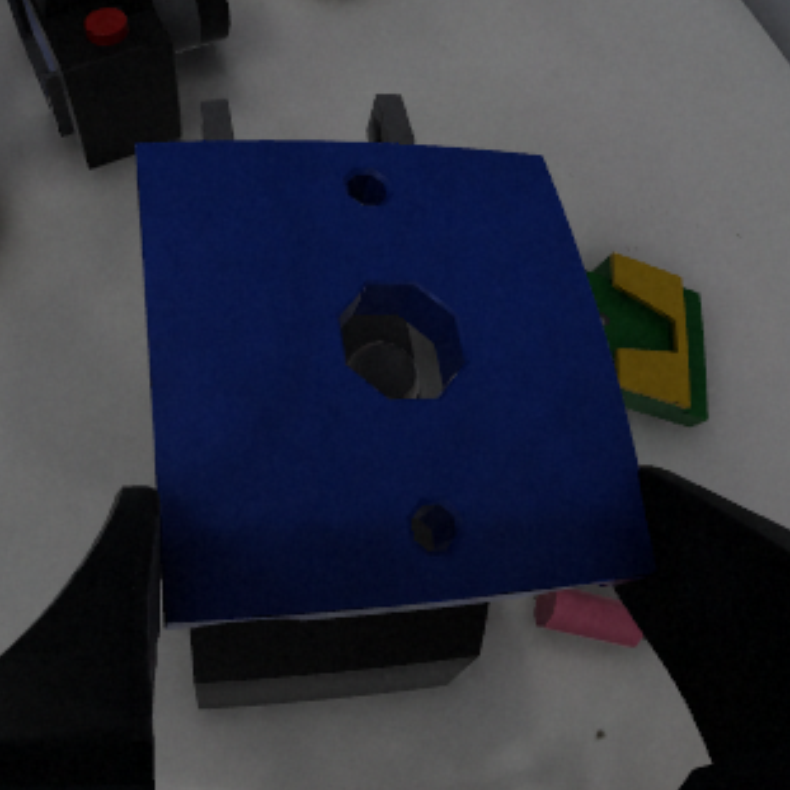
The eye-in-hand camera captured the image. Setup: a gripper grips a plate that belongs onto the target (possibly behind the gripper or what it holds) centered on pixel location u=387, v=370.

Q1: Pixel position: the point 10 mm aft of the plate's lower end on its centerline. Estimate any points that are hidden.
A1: x=400, y=344
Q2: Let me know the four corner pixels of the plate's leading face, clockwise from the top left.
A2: x=136, y=181, x=521, y=187, x=622, y=584, x=163, y=629
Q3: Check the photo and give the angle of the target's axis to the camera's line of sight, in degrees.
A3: 25
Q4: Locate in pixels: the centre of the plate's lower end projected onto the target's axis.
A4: x=400, y=349
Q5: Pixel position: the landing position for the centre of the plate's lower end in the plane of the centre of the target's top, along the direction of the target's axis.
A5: x=372, y=387
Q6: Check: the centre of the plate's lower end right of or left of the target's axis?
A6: left
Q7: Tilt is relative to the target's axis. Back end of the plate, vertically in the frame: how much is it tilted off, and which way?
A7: 4°, up
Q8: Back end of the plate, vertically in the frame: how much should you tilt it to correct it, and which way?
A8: 4°, down
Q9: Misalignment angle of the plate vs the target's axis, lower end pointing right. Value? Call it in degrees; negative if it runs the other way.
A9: -4
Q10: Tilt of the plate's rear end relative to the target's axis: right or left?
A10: right
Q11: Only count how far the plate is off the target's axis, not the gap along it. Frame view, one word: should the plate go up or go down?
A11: up
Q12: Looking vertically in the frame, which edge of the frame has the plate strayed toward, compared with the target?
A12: The bottom edge
